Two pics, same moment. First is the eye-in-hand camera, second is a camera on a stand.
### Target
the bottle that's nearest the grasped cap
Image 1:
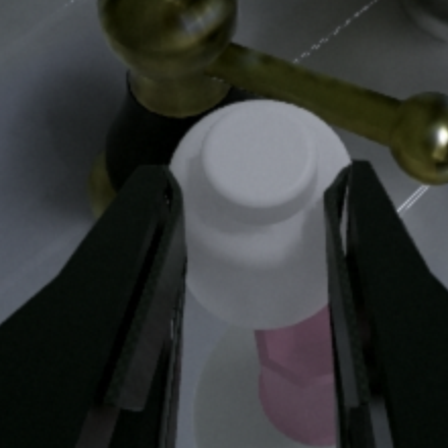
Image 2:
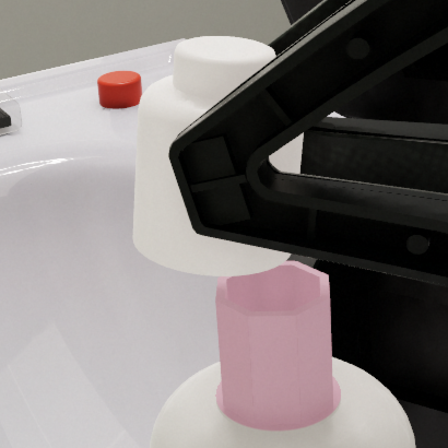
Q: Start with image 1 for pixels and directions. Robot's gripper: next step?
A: Tilt the grasped cap's top 3 deg left and 7 deg away from the camera, pivoting on its bottom. Move the grasped cap 5.0 mm right and 8.3 mm towards the camera. Then slide it straight on.
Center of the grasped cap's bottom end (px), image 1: x=264, y=248
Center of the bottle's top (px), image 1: x=315, y=329
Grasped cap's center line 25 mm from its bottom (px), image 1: x=260, y=168
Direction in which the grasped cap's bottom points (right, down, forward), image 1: [-0.04, 0.41, 0.91]
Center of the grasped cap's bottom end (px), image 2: x=212, y=240
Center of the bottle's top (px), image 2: x=273, y=287
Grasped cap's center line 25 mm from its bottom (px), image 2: x=223, y=78
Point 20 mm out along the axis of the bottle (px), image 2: x=267, y=168
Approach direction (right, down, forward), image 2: [0.09, 0.92, 0.39]
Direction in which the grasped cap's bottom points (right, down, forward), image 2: [-0.04, 0.93, 0.35]
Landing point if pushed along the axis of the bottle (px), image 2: x=217, y=304
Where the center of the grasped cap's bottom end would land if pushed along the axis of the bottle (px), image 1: x=271, y=284
